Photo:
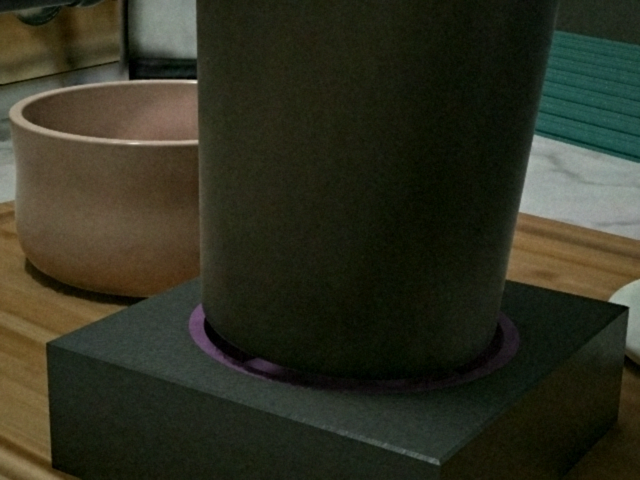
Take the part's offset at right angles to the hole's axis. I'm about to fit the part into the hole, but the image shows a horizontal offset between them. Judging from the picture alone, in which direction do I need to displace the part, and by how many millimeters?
Right, 1.5 mm.
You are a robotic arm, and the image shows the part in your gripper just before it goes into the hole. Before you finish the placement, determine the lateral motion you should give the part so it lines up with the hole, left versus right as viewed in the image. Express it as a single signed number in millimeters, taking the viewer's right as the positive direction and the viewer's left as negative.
+1.5 mm
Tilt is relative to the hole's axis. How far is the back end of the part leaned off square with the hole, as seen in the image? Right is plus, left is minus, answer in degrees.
2.6°
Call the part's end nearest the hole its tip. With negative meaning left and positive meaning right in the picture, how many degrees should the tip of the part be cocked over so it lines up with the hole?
2.6°
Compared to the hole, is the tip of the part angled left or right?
Left.
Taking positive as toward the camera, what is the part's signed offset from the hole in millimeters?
+4.8 mm
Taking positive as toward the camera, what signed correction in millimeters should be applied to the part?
-4.8 mm
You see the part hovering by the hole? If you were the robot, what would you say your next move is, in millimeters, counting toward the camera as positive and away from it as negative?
-4.8 mm
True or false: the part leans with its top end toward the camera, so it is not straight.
True
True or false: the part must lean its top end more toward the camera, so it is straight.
False
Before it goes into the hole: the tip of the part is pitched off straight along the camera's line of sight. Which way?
Away from the lens
